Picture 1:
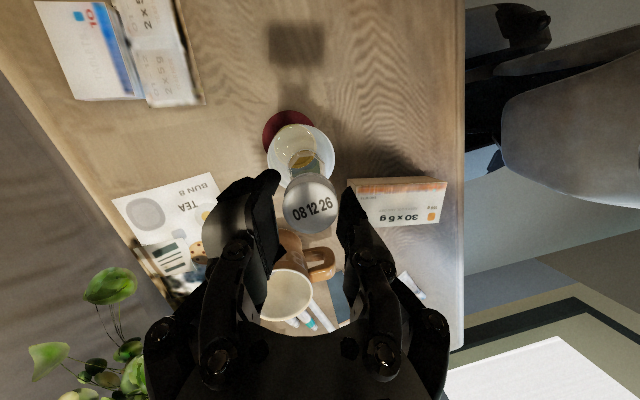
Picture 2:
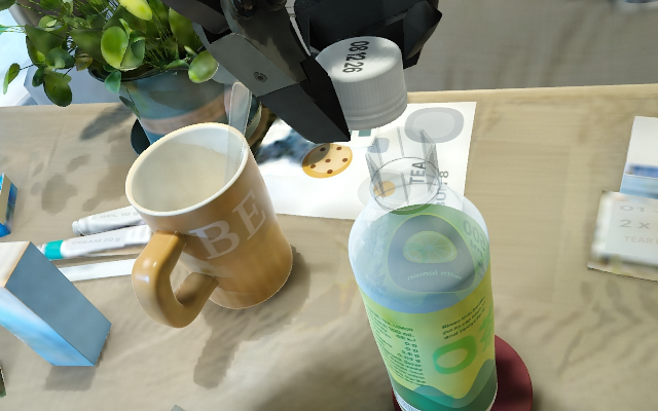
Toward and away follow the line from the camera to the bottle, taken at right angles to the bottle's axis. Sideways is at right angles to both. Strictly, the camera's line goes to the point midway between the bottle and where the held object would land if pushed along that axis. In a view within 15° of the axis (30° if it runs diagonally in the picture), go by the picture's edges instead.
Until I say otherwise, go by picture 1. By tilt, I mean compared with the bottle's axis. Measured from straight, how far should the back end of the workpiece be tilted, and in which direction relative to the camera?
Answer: 3°, away from the camera

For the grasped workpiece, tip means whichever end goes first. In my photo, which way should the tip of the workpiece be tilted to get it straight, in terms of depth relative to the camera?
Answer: Toward the camera

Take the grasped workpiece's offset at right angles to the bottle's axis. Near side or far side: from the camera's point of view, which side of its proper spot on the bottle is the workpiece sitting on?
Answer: Far side

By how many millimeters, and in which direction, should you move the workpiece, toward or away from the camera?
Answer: 10.8 mm toward the camera

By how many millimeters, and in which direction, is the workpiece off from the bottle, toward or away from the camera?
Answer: 10.8 mm away from the camera

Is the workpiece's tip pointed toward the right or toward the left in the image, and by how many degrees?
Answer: Toward the right, 6°

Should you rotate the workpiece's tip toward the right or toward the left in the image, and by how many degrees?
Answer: Toward the left, 6°

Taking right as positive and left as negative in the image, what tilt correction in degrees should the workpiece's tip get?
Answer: -6°

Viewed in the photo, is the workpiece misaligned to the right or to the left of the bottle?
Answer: Left

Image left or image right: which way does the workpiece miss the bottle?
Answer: Image left

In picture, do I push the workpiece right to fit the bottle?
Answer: Yes
